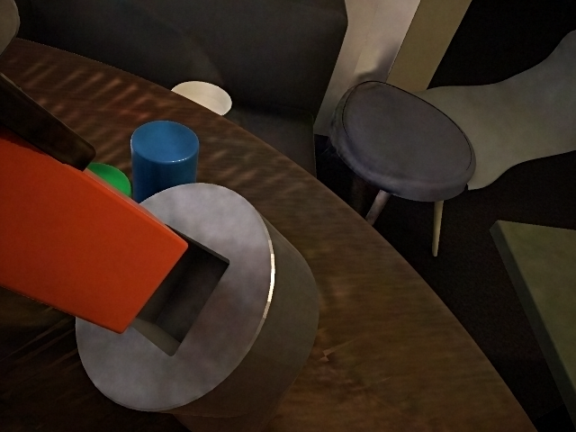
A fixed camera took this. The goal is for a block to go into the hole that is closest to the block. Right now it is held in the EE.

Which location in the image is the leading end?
(136, 267)

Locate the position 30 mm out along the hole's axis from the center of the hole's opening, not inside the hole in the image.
(97, 251)

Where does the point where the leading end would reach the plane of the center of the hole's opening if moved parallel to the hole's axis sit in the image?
(163, 280)

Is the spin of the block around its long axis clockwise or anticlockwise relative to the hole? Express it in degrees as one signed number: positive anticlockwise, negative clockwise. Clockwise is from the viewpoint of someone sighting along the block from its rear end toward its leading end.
-6

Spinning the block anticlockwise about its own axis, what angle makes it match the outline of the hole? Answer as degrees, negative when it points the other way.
6

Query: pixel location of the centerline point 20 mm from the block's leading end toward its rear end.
(78, 235)

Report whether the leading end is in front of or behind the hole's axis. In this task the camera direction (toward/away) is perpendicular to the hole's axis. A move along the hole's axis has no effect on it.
behind

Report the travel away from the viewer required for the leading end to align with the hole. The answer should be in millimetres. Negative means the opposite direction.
-2

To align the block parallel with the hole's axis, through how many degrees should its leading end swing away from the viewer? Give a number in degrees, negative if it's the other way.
12

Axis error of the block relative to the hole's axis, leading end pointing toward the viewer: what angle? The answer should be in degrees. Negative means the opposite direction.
12

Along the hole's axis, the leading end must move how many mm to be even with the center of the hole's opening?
13 mm

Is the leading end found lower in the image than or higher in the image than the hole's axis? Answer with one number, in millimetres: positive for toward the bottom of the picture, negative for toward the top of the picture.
-1

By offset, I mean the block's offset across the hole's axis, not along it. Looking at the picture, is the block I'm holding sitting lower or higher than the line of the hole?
higher

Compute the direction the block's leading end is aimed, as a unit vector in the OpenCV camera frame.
[0.52, 0.49, 0.70]

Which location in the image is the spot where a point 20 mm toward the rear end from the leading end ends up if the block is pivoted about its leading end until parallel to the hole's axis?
(84, 242)

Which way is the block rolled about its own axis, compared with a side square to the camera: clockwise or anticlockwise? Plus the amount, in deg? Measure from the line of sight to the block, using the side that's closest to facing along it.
10° clockwise

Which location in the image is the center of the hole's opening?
(167, 284)

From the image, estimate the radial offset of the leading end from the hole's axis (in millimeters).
2
